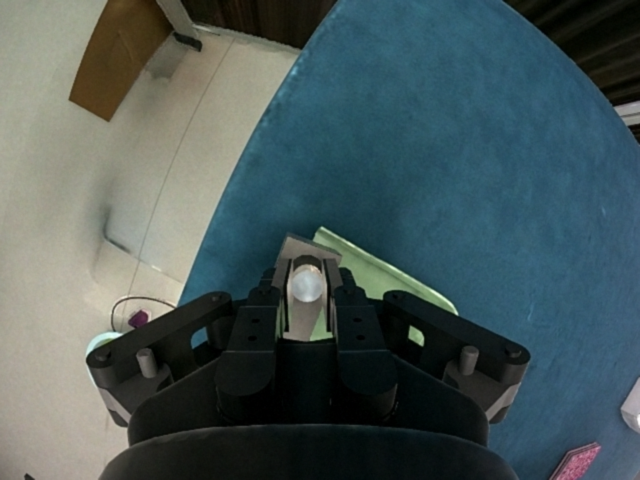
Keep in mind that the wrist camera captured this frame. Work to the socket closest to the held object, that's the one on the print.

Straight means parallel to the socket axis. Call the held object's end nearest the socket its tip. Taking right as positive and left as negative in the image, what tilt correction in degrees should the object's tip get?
-3°
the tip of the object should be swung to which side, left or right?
left
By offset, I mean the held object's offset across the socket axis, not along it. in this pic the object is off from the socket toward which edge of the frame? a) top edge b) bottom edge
b
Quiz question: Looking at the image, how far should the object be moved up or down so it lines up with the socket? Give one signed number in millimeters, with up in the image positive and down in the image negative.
+2.9 mm
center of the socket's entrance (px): (306, 272)
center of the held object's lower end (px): (306, 278)
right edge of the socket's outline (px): (324, 272)
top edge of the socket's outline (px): (306, 254)
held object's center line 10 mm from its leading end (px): (307, 283)
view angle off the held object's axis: 13°
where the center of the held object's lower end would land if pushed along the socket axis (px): (306, 278)
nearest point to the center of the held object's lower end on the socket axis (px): (306, 273)
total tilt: 3°
